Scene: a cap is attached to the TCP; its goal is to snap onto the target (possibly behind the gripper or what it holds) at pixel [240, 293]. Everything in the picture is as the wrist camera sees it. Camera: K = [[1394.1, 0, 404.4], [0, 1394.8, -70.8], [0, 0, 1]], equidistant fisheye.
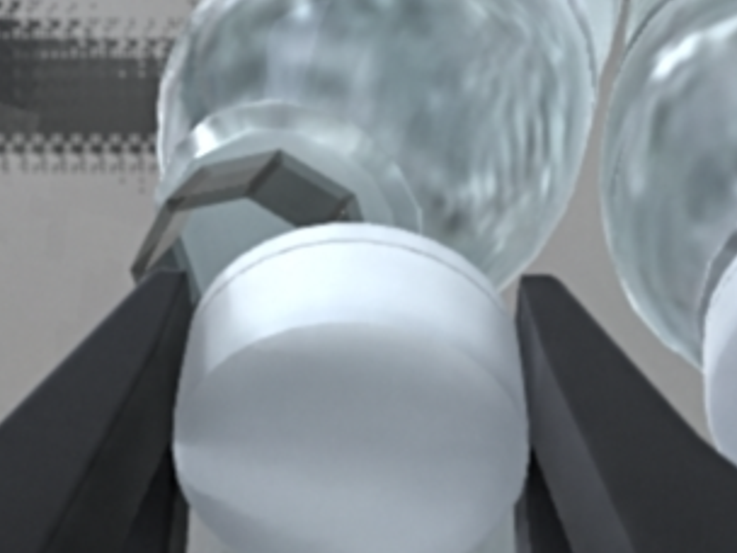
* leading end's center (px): (353, 361)
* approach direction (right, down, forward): [0.20, -0.17, 0.96]
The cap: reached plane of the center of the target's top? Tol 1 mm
no
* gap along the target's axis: 13 mm
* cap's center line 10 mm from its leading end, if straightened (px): (323, 417)
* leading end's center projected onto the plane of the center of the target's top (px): (386, 298)
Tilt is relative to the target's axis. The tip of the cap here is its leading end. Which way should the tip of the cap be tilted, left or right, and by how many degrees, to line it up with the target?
Right, 12.5 degrees
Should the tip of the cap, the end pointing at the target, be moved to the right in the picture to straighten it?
Yes
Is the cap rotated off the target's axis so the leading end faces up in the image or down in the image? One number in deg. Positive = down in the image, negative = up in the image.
-8.3
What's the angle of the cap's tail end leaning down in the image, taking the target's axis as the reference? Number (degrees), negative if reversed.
8.3
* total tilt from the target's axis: 15.1 degrees
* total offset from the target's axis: 15 mm
